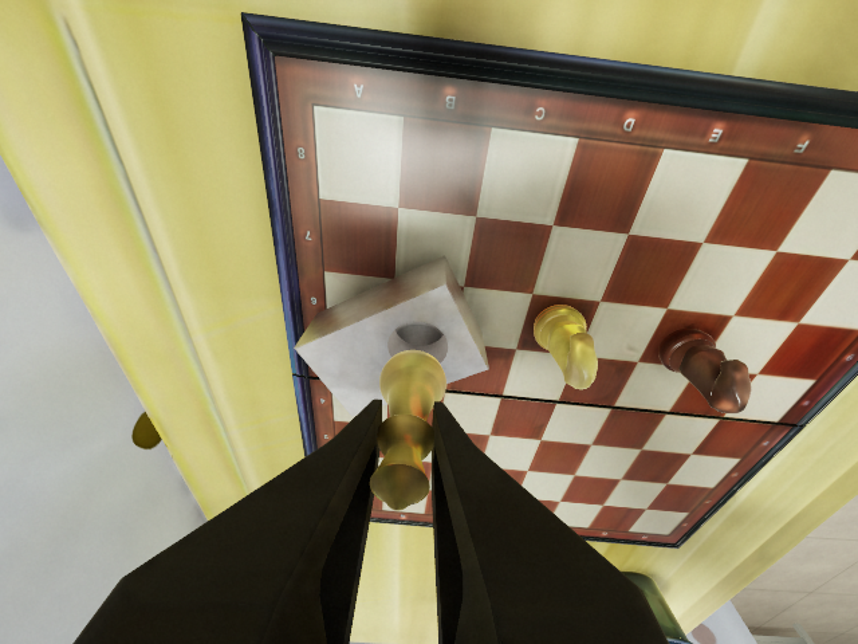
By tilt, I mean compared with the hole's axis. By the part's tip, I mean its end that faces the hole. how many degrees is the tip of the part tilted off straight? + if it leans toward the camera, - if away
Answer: -6°
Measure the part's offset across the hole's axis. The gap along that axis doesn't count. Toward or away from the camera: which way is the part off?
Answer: Away from the camera
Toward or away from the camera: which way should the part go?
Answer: Toward the camera
